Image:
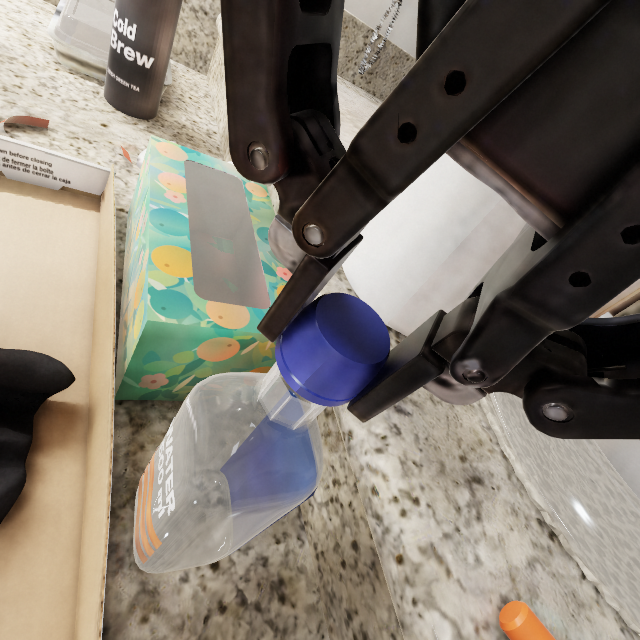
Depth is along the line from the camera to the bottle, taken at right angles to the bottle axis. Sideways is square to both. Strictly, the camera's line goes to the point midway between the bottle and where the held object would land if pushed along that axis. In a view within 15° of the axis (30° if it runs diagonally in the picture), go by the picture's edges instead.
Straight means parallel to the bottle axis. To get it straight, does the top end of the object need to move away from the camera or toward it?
Away

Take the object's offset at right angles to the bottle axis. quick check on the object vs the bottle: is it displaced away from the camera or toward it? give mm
toward the camera, 10.1 mm

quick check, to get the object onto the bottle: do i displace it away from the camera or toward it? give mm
away from the camera, 10.1 mm

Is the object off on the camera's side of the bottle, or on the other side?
the camera's side
